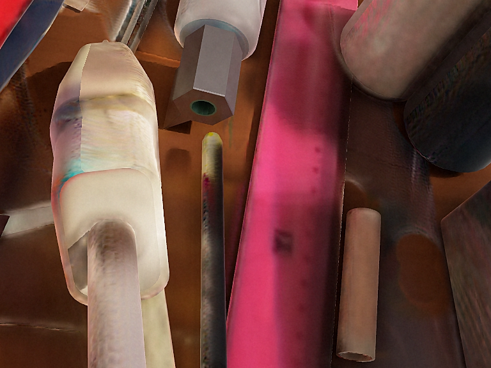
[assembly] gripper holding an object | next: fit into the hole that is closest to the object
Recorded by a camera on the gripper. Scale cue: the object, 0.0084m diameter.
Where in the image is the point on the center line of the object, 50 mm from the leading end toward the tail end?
(212, 242)
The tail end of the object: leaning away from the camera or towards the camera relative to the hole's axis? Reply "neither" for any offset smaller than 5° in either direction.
Towards
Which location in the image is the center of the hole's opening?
(203, 108)
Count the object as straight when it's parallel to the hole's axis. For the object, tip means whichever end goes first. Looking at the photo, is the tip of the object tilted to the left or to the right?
To the left.
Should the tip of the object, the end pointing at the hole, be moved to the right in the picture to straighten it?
Yes
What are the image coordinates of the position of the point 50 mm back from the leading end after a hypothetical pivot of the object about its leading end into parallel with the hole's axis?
(193, 251)
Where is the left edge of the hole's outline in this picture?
(191, 105)
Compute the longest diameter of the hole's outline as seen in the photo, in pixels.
24 px
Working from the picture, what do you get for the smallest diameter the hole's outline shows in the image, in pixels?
13 px
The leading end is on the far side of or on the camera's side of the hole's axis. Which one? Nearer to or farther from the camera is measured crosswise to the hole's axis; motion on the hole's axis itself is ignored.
Far side
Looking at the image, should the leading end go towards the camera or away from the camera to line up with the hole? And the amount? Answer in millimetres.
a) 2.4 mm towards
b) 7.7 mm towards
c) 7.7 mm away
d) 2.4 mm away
b
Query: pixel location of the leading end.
(212, 137)
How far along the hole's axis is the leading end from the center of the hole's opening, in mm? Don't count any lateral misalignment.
8.0 mm
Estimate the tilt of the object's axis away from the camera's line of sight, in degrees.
49°
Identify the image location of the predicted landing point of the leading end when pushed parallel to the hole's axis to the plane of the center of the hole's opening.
(214, 120)
